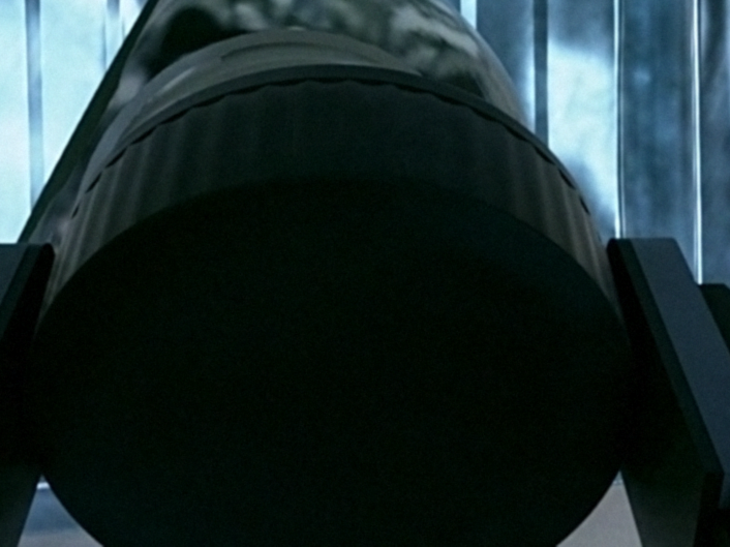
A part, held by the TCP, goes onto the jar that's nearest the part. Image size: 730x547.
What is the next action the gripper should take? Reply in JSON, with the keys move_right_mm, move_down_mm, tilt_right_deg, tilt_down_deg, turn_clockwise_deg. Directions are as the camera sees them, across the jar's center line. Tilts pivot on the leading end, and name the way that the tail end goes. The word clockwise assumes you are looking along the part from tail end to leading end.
{"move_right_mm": -2.6, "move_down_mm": 0.2, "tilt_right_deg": 6, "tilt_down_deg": -27, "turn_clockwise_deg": 0}

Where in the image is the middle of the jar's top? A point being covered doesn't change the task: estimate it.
x=299, y=264

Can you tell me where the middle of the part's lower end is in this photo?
x=334, y=297

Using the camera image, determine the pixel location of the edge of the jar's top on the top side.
x=298, y=56

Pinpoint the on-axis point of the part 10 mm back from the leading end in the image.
x=332, y=358

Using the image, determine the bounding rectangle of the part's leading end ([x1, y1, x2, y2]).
[60, 64, 603, 482]

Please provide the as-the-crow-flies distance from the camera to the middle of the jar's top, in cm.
15.3 cm

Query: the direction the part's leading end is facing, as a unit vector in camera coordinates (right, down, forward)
[-0.03, -0.48, 0.88]

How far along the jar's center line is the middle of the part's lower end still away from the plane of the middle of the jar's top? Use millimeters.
Unclear from nearly end-on: about 9 to 25 mm. A side view would settle it.

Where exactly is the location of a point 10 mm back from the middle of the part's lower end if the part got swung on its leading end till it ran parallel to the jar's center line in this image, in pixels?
x=344, y=320

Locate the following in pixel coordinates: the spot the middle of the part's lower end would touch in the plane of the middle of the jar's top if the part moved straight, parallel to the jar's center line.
x=318, y=262
